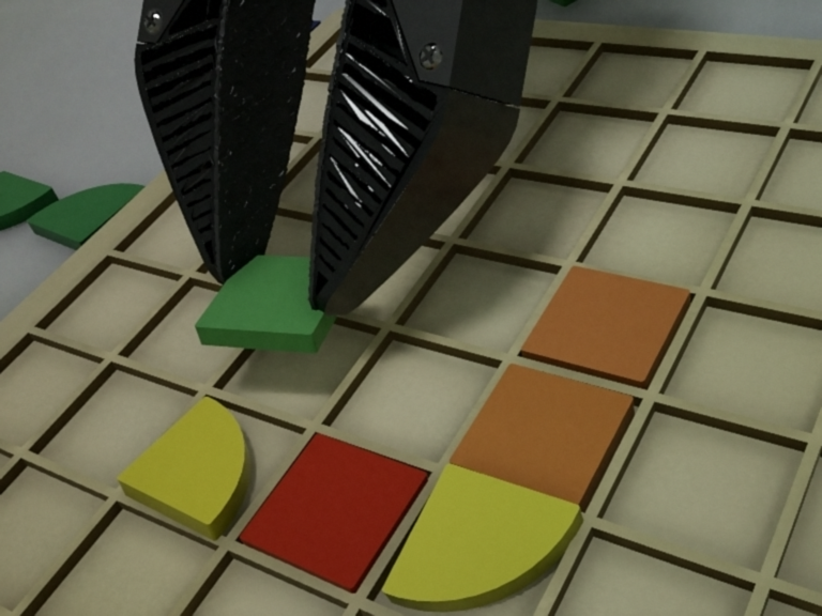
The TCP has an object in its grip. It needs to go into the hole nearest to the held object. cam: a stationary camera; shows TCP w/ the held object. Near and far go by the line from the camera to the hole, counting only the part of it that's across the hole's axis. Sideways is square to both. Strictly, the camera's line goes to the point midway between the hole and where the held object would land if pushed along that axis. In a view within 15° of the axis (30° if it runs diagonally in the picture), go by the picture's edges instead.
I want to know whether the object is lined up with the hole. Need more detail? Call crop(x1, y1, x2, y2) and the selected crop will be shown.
crop(90, 160, 430, 500)
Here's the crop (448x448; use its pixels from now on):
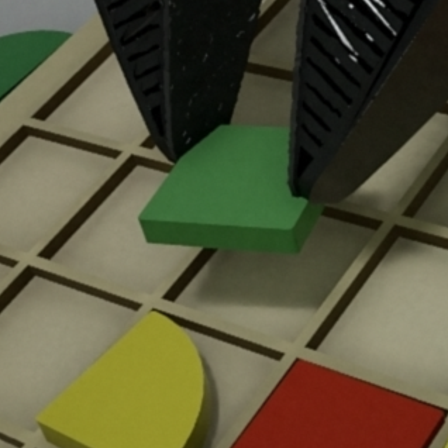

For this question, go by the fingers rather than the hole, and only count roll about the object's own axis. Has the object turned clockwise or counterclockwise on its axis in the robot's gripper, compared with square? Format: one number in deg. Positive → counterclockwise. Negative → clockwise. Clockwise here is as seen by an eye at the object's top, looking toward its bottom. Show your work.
Across its bottom, its midline runs from (179, 192) to (327, 201)
Square in the fingers, that would run from (193, 178) to (314, 217)
So it's rolled about 18° counterclockwise
Answer: 18

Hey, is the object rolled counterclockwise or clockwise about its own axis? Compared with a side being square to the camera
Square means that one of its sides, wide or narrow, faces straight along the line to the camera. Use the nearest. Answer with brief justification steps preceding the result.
Across its bottom, its midline runs from (179, 192) to (327, 201)
Square to the camera, that would run from (172, 219) to (330, 175)
So it's rolled about 32° clockwise
Answer: Clockwise

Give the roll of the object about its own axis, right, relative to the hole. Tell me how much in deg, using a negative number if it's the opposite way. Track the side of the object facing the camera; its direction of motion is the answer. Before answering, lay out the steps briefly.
Across its bottom, its midline runs from (179, 192) to (327, 201)
Matched to the hole, that would run from (191, 180) to (317, 215)
So it's rolled about 16° right
Answer: 16

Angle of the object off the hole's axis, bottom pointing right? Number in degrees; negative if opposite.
-7

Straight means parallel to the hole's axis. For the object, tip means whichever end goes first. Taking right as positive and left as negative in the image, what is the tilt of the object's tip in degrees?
-7°

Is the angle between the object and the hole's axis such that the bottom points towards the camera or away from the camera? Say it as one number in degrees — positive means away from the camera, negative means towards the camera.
-5

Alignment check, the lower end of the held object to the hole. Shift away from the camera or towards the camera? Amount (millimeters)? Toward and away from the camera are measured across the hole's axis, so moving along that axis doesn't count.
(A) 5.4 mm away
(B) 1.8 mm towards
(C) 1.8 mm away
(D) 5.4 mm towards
B
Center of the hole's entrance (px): (272, 259)
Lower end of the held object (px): (252, 197)
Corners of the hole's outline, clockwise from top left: (254, 185), (385, 221), (293, 344), (159, 298)
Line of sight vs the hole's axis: 47°
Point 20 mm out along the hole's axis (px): (234, 174)
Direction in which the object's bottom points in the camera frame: [0.15, 0.80, 0.58]
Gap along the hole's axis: 12.8 mm
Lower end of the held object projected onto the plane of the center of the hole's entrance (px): (275, 250)
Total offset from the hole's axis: 2.1 mm
